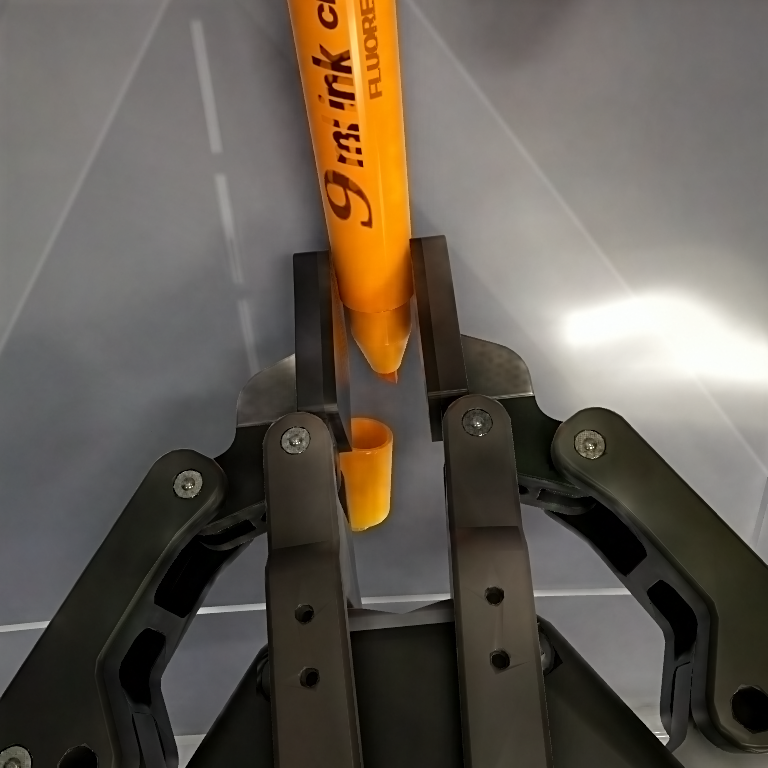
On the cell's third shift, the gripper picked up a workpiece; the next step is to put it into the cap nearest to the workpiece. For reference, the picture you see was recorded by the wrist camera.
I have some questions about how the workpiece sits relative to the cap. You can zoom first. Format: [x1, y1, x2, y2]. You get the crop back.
[270, 230, 550, 510]
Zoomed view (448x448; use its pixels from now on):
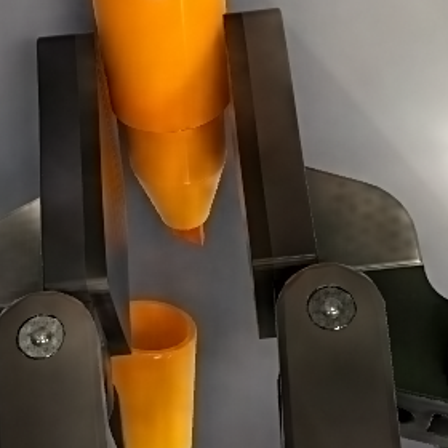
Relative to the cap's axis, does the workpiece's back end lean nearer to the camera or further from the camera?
nearer
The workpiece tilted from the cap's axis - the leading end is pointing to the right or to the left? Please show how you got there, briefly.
Leading end at (192, 241)
30 mm back along its center line: (172, 73)
If it were straight, that would be at (210, 55)
The difference has a component of 36.1 px to the left
At about 7.27 px/mm, that's 36.1 / 7.27 = 5.0 mm
Its back end leans asin(5.0 / 30) = 10° that way, so its leading end points to the right
Answer: right
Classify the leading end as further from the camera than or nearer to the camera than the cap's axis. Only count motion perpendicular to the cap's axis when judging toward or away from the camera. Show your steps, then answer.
Leading end at (192, 241), cap at (148, 326)
Gap along the axis ≈ 19.5 mm
Pushed straight in, it lands at (182, 345)
Its miss has a component of 16.3 px nearer to the camera
Scale that way ≈ 3.51 px/mm
Offset = 16.3 / 3.51 = 4.6 mm
Answer: nearer
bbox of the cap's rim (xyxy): [106, 303, 189, 350]
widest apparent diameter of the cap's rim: 83 px
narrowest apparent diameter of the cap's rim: 47 px
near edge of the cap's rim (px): (145, 350)
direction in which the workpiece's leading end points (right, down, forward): [0.10, 0.75, 0.65]
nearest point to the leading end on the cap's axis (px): (156, 223)
